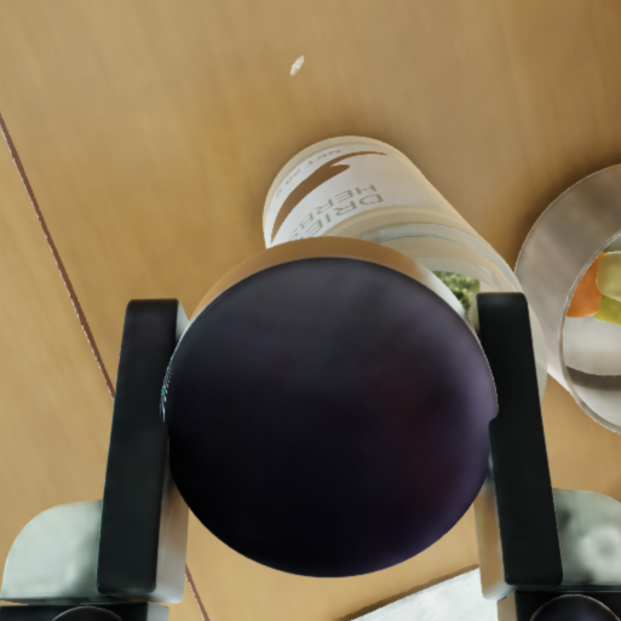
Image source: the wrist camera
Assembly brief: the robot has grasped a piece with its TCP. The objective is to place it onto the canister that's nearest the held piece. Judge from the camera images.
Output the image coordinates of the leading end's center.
[329, 386]
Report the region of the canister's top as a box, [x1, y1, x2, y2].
[301, 259, 546, 489]
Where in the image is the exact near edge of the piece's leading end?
[277, 243]
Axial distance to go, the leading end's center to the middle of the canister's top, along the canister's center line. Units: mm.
5 mm
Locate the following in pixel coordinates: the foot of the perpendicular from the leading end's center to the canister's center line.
[433, 394]
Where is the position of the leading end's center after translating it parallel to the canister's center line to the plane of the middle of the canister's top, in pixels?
[325, 369]
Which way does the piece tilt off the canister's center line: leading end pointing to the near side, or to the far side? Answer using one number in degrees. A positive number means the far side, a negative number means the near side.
6
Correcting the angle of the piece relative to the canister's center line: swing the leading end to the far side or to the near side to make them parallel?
Near side
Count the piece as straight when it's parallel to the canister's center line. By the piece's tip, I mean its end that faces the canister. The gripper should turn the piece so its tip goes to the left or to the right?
So the tip goes to the left.
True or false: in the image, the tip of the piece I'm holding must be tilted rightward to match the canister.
False
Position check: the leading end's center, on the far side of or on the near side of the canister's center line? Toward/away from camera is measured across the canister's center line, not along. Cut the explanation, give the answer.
Near side
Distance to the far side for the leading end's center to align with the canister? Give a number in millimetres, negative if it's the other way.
7
